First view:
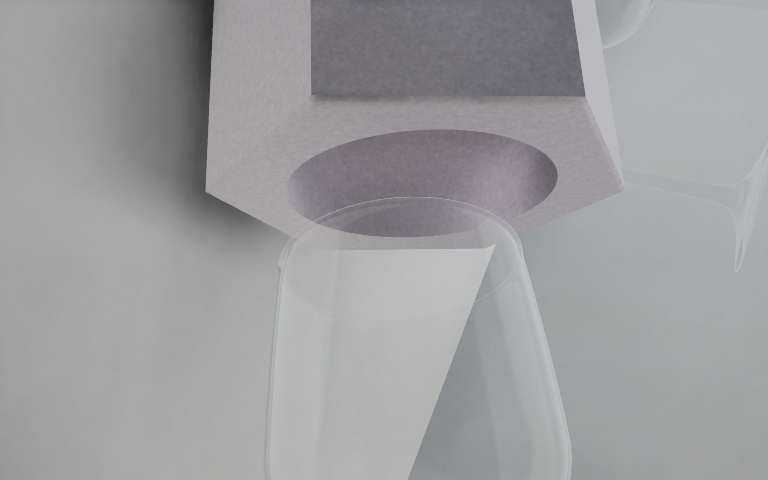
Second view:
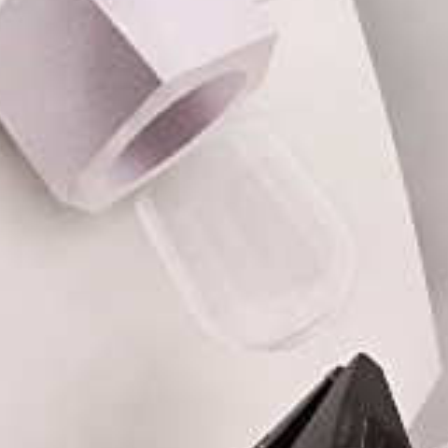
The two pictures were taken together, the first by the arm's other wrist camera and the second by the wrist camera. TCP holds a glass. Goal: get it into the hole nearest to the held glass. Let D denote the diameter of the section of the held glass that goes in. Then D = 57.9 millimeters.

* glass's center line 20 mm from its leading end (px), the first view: (406, 348)
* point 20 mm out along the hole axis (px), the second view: (214, 177)

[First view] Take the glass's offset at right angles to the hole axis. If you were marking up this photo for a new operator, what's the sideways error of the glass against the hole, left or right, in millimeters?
Left, 5.4 mm
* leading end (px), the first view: (400, 266)
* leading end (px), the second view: (204, 168)
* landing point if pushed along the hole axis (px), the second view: (178, 136)

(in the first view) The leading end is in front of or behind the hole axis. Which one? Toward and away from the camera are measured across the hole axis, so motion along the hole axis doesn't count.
behind

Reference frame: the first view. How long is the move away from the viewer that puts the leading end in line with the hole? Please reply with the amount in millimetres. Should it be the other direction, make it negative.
-7.2
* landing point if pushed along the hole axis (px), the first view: (397, 206)
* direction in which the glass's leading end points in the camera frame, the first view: [-0.05, -0.84, 0.54]
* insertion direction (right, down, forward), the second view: [-0.63, -0.77, -0.09]
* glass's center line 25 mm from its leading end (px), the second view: (243, 228)

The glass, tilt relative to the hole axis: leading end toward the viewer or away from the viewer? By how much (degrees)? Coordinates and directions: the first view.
13° away

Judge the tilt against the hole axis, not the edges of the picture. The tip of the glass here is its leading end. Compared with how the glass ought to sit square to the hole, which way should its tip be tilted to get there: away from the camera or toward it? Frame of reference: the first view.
Toward it
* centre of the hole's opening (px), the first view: (420, 192)

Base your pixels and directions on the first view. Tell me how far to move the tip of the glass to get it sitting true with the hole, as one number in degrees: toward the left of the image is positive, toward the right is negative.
-2°

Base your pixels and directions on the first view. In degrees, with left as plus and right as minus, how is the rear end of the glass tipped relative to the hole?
-2°
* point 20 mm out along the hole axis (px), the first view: (425, 279)
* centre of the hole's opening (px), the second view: (176, 130)
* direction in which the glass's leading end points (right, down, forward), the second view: [-0.54, -0.83, 0.12]
